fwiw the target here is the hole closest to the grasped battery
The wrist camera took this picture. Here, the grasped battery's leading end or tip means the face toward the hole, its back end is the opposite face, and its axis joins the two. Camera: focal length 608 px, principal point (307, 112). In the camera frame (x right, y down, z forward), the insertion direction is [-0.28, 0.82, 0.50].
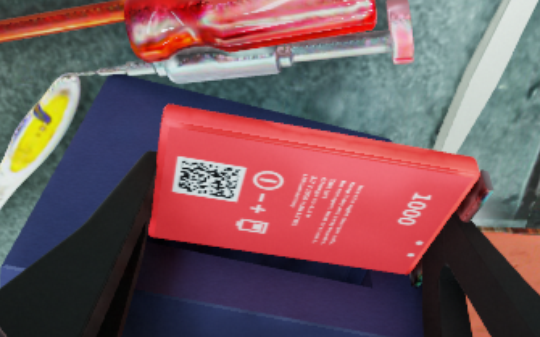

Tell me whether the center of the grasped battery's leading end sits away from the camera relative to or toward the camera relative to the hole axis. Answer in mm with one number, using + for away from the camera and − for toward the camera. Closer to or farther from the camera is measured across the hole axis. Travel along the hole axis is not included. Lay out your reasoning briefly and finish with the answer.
Leading end at (288, 251), hole at (236, 245)
Gap along the axis ≈ 1.1 mm
Pushed straight in, it lands at (286, 254)
Its miss has a component of 7.3 px away from the camera
Scale that way ≈ 2.83 px/mm
Offset = 7.3 / 2.83 = 2.6 mm
Answer: 2.6
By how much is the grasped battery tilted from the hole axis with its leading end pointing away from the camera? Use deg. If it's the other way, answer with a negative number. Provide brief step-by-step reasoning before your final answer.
If it were straight, the grasped battery would be seen about 47° from end-on
It's seen about 34° from end-on
Its back end leans 47 - 34 = 13° toward the camera, so its leading end points away from the camera
Answer: 13
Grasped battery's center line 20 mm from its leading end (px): (307, 205)
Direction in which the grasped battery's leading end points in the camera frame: [-0.24, 0.69, 0.69]
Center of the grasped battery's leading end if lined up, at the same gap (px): (237, 241)
